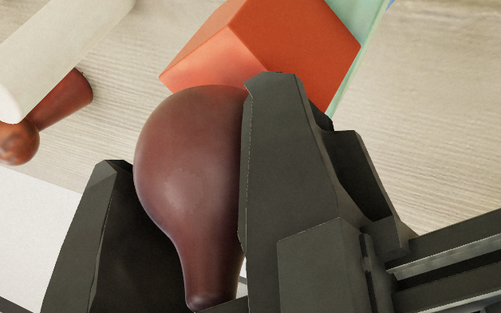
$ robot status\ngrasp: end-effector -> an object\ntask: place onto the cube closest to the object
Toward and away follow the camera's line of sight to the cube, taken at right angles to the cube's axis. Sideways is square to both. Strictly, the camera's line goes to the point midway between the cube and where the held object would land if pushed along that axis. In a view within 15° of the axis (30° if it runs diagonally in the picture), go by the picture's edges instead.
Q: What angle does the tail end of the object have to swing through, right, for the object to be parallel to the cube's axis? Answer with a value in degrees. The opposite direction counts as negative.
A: -25
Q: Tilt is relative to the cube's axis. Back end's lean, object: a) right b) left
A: a
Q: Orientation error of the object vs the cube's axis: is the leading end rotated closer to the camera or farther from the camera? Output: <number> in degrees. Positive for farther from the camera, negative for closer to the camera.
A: 11
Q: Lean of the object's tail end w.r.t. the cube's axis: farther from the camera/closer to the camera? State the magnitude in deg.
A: 11° closer
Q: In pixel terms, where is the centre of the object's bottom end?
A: (215, 131)
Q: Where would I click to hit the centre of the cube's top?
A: (233, 101)
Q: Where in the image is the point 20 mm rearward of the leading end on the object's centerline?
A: (212, 211)
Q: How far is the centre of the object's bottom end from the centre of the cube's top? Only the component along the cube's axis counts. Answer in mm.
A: 9 mm
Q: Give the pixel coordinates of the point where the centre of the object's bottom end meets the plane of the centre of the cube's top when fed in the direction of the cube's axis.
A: (234, 102)
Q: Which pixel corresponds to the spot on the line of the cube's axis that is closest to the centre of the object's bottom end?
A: (213, 130)
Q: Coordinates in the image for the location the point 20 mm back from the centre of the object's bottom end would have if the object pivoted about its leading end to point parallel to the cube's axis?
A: (166, 201)
